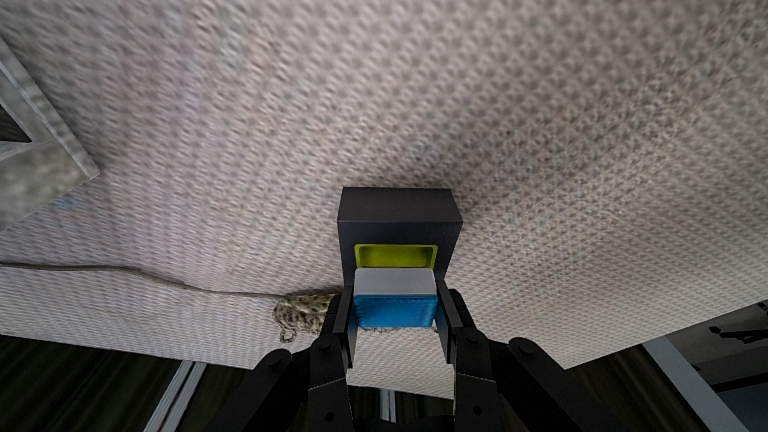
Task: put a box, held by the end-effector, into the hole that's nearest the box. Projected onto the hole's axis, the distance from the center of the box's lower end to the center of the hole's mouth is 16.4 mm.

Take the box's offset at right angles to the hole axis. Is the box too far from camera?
No
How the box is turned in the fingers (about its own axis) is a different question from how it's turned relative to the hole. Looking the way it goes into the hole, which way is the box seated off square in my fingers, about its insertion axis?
Clockwise
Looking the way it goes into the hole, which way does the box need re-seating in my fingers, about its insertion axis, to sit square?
Counterclockwise
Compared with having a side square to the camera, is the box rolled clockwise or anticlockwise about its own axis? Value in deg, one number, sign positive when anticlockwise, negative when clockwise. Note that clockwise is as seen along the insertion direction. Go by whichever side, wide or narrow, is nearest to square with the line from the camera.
-5
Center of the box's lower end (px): (393, 283)
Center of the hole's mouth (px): (395, 264)
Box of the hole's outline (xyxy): [358, 246, 435, 280]
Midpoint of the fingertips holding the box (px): (395, 300)
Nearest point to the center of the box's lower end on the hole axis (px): (397, 285)
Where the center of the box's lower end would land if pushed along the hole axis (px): (392, 261)
